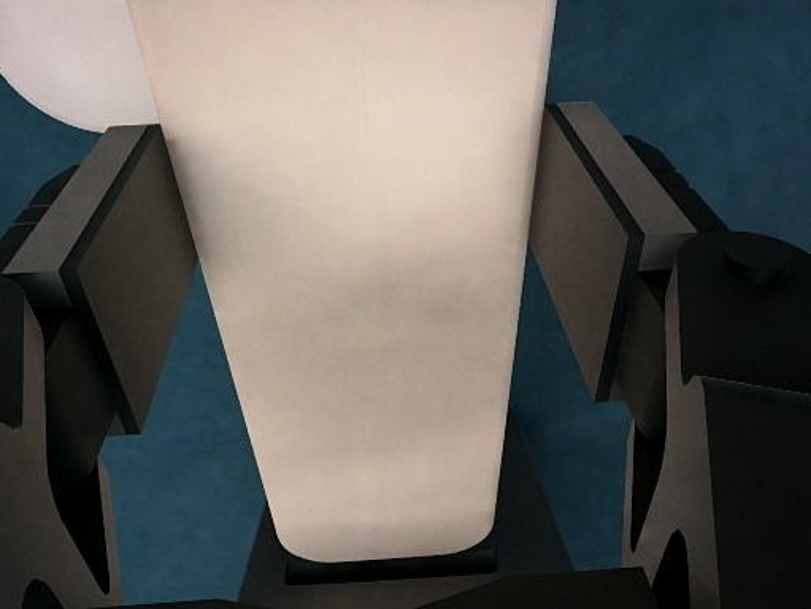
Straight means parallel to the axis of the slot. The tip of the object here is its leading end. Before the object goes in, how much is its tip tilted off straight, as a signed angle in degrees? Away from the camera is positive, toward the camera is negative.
+22°
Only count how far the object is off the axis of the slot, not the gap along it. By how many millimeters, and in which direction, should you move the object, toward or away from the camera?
3.2 mm toward the camera
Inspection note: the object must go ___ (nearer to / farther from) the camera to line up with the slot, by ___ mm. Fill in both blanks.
Nearer to, 3.2 mm
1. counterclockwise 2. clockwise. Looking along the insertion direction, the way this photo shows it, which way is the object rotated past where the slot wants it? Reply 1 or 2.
1
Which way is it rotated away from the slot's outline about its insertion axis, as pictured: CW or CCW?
CCW
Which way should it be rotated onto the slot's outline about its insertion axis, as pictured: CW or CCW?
CW
